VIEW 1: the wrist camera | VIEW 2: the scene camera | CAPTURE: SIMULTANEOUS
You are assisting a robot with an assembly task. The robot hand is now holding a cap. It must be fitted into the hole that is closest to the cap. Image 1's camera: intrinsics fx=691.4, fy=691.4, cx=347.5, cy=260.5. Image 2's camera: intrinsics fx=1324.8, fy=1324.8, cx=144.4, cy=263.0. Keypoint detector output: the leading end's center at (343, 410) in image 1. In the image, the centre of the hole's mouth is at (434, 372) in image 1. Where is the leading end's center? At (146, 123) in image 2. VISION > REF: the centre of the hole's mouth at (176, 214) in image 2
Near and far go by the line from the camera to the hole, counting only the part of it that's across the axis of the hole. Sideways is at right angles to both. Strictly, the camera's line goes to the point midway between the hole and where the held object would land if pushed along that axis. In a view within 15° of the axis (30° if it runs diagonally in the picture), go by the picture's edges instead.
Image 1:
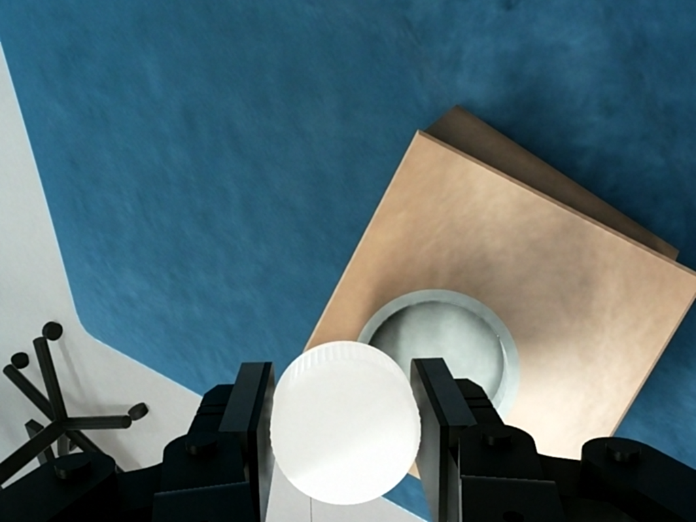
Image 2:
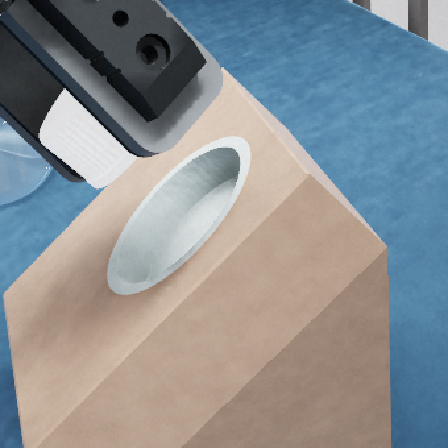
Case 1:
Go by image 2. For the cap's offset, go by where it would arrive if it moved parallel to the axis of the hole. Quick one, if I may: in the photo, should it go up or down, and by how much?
Down, 9.6 mm
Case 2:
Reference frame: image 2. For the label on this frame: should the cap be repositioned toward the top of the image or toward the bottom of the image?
Bottom
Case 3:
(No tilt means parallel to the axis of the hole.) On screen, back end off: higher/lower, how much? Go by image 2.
Lower, 3°
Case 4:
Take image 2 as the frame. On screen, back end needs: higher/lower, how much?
Higher, 3°
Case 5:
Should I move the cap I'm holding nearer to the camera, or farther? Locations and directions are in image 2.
I should move it farther.
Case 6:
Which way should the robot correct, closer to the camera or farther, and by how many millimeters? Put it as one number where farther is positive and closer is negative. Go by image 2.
+18.9 mm
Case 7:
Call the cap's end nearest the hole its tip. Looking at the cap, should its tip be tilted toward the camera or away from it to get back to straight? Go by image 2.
away
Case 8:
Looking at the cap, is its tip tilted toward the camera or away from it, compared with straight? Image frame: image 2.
toward
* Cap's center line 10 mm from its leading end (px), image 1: (345, 425)
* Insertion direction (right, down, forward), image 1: [0.09, -0.11, 0.99]
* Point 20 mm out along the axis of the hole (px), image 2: (110, 155)
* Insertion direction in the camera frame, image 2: [0.71, 0.60, 0.37]
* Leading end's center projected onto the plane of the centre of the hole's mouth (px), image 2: (233, 202)
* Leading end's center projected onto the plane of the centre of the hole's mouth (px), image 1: (353, 379)
